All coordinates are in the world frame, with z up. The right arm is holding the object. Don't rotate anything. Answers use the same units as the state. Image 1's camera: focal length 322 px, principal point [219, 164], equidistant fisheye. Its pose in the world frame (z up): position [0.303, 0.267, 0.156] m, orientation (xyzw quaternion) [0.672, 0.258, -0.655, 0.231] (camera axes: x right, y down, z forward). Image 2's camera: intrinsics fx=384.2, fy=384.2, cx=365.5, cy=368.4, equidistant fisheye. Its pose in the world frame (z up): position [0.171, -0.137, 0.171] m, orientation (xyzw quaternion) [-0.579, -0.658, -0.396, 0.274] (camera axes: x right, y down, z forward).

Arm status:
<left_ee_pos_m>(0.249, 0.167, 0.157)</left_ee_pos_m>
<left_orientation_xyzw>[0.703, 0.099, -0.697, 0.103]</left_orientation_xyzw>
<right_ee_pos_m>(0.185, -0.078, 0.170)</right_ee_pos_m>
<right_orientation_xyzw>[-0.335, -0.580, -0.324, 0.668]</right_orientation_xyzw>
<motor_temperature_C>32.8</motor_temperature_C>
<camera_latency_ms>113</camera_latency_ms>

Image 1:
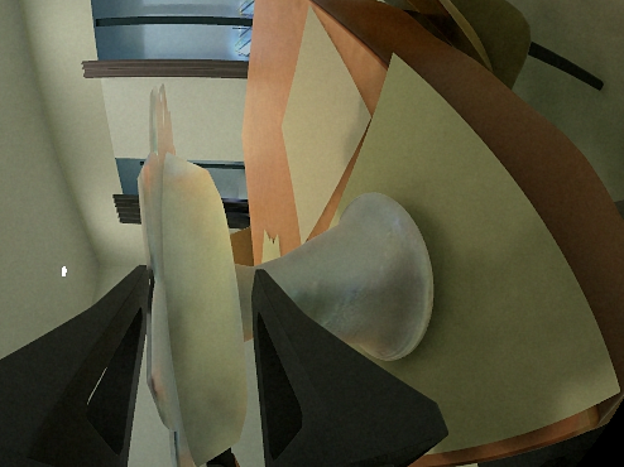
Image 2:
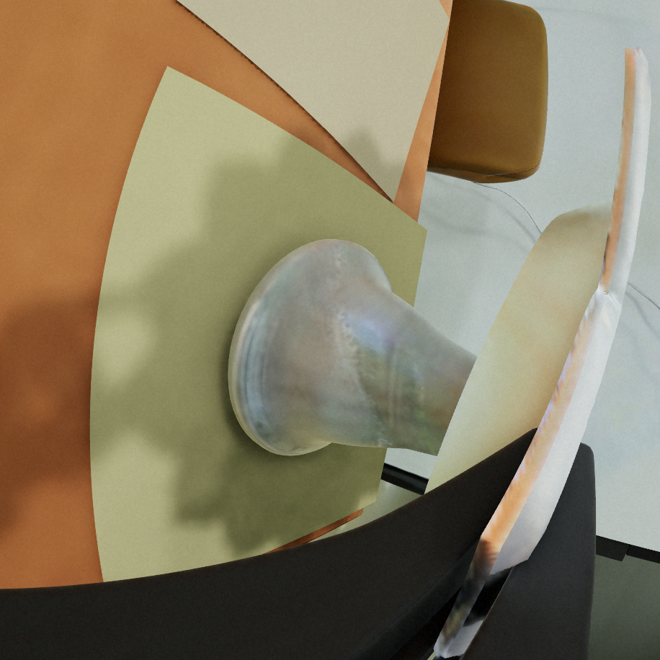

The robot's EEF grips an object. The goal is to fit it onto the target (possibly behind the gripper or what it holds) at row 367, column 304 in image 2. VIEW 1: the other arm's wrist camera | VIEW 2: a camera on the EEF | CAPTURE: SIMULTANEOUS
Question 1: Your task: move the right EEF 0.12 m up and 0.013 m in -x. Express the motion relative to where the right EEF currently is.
(-0.013, 0.000, 0.120)
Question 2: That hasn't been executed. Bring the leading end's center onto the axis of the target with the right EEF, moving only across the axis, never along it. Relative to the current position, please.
(0.013, 0.001, 0.000)
